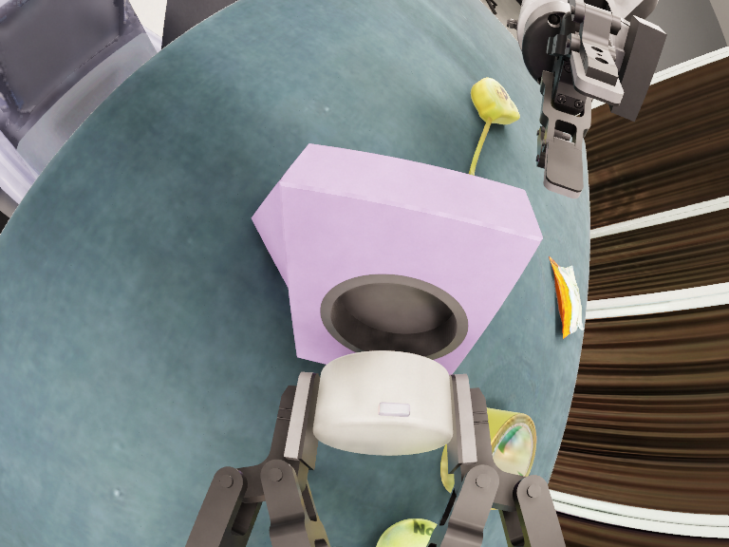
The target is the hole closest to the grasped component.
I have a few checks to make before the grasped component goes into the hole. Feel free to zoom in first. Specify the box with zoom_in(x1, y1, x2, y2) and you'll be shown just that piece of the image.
zoom_in(240, 240, 480, 480)
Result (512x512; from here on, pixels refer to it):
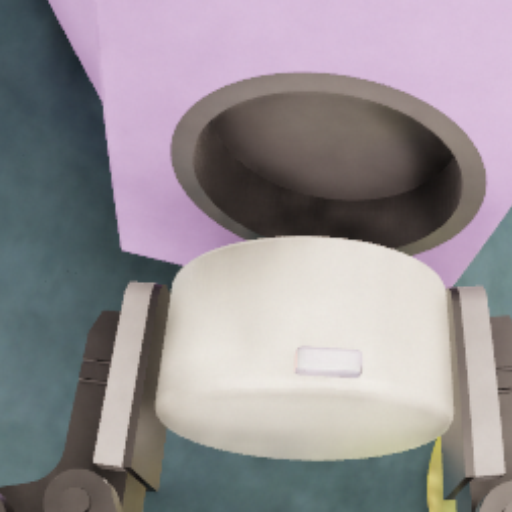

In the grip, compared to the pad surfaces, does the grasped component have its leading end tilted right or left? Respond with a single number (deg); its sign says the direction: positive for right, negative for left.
0

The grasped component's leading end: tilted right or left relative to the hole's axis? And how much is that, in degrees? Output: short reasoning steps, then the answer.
Leading end at (308, 302)
20 mm back along its center line: (305, 398)
If it were straight, that would be at (292, 396)
The difference has a component of 12.8 px right
At about 5.39 px/mm, that's 12.8 / 5.39 = 2.4 mm
Its tail end leans asin(2.4 / 20) = 7° that way, so its leading end points left
=> left, 7°

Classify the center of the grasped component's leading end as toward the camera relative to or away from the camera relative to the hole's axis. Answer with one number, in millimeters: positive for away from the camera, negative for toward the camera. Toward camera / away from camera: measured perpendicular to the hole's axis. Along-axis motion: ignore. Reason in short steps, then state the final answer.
Leading end at (308, 302), hole at (325, 185)
Gap along the axis ≈ 26.2 mm
Pushed straight in, it lands at (326, 195)
Its miss has a component of 10.4 px away from the camera
Scale that way ≈ 2.59 px/mm
Offset = 10.4 / 2.59 = 4.0 mm
=> 4.0

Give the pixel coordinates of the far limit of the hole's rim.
(315, 250)

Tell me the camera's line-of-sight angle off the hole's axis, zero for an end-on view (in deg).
55°
